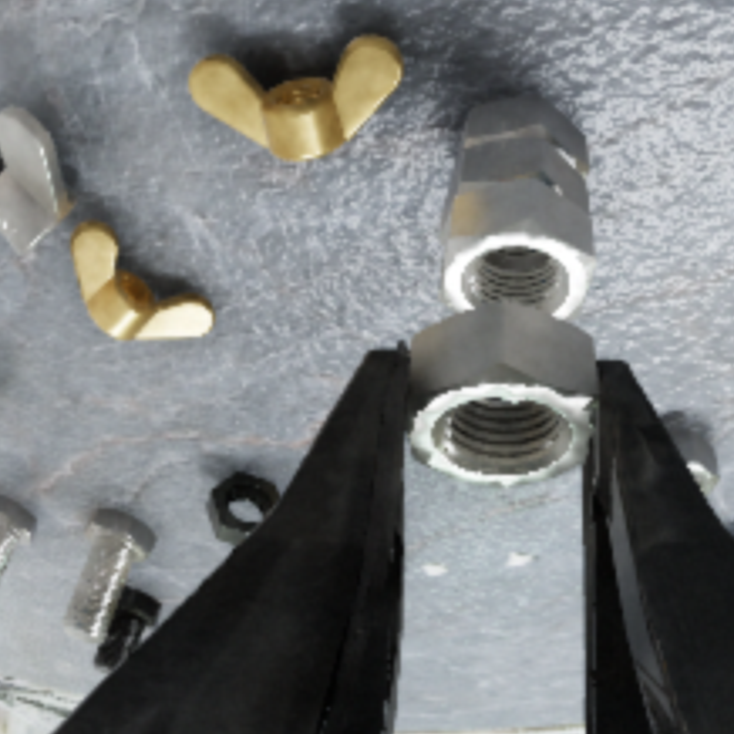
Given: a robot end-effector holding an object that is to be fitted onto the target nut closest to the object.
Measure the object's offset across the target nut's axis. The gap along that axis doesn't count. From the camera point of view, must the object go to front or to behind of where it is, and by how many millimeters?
To behind, 5 mm
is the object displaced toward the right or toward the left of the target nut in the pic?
toward the left
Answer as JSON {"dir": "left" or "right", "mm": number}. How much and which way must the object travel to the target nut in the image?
{"dir": "right", "mm": 1}
